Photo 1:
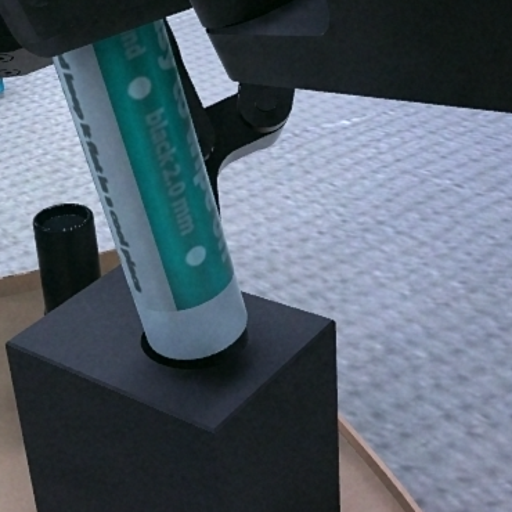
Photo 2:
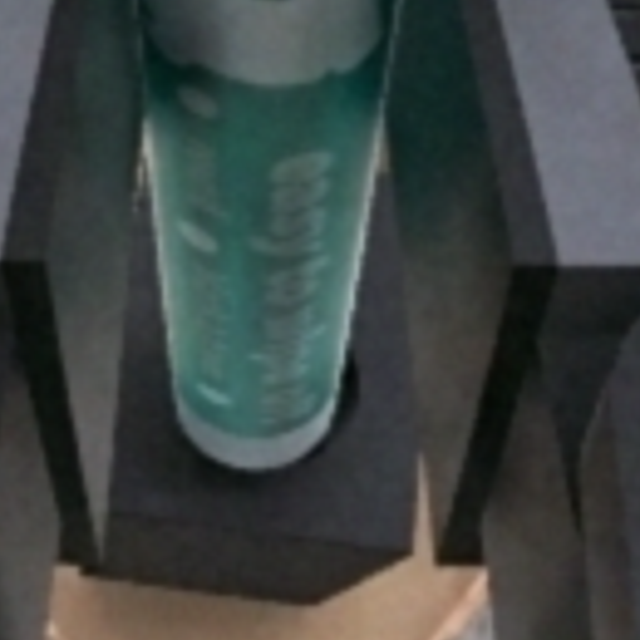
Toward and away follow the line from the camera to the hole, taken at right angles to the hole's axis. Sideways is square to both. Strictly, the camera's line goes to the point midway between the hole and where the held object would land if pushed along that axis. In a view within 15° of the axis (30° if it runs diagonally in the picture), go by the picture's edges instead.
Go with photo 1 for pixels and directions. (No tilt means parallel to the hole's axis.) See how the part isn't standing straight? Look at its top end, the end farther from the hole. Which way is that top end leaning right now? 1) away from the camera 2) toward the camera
2

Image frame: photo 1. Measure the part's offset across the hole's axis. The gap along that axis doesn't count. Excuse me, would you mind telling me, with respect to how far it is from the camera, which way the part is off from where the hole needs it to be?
Too near the camera

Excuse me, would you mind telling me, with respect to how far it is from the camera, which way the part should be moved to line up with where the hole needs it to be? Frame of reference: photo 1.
Farther from the camera

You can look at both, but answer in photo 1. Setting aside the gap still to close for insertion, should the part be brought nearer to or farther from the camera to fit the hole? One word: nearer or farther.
farther

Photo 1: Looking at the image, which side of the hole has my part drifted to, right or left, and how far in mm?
Right, 0.7 mm

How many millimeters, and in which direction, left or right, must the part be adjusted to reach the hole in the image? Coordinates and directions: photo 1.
0.7 mm, left

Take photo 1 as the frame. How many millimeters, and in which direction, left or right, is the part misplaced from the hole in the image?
0.7 mm, right

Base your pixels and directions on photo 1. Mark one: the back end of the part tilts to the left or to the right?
left

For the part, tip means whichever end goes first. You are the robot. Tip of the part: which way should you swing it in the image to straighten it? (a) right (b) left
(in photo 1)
b

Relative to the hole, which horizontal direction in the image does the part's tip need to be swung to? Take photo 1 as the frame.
Left
